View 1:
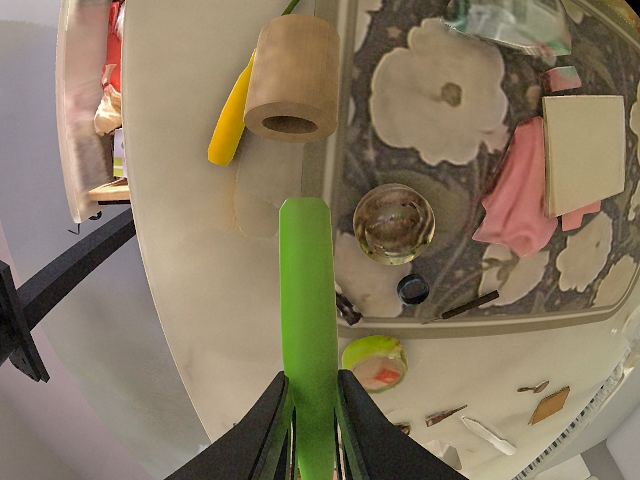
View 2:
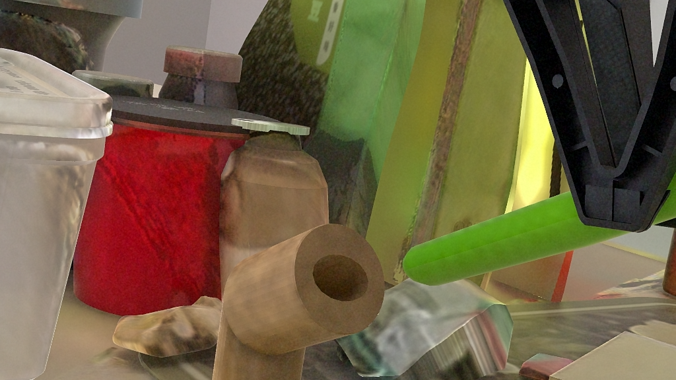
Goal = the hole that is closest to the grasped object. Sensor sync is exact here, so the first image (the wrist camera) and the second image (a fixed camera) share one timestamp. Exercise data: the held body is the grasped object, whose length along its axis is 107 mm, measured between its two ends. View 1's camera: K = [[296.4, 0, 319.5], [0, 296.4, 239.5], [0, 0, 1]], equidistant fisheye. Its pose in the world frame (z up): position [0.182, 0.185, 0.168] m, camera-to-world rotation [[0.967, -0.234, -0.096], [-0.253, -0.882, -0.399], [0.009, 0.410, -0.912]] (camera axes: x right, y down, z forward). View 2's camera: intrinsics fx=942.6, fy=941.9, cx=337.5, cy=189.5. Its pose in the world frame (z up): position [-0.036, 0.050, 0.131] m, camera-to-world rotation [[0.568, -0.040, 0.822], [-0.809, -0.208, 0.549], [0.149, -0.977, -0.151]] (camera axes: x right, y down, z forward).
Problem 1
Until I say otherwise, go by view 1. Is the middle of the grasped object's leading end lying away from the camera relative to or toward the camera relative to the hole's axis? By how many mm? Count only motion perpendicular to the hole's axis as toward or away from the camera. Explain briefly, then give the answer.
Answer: View 1: leading end at (304, 200), hole at (289, 125)
View 2: leading end at (419, 268), hole at (341, 277)
Let g be the gap along the axis, d the offset away from view 1's camera, and s the offset to the right in view 1
s ≈ 6.6 mm
In view 1 it looks 22.6 mm out along the axis: 0.9 g + 0.44 d - 0.02 s = 22.6
In view 2 it looks 4.4 mm across the axis (down is positive): 0.95 d + 0.3 s = 4.4
Solving: g = 24.0 mm, d = 2.5 mm
=> away, 2.5 mm
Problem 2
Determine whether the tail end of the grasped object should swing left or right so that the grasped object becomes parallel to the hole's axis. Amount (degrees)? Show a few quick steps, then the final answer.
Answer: Leading end at (304, 200)
50 mm back along its center line: (311, 358)
If it were straight, that would be at (295, 358)
The difference has a component of 15.5 px right
At about 3.17 px/mm, that's 15.5 / 3.17 = 4.9 mm
Its tail end leans asin(4.9 / 50) = 6° that way, so its leading end points left
=> left, 6°
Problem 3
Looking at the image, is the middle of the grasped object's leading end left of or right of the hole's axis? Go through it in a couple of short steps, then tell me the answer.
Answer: Leading end at (304, 200), hole at (289, 125)
Gap along the axis ≈ 24.1 mm
Pushed straight in, it lands at (309, 130)
Its miss has a component of 20.2 px right
Scale that way ≈ 3.05 px/mm
Offset = 20.2 / 3.05 = 6.6 mm
=> right
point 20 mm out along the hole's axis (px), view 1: (284, 183)
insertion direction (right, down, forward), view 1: [0.06, -1.00, 0.08]
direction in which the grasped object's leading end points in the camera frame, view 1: [-0.04, -1.00, 0.07]
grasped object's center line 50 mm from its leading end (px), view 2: (585, 216)
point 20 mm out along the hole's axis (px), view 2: (387, 261)
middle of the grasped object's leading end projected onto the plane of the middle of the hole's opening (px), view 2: (361, 287)
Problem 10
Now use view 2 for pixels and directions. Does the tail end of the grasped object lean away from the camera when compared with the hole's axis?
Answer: yes
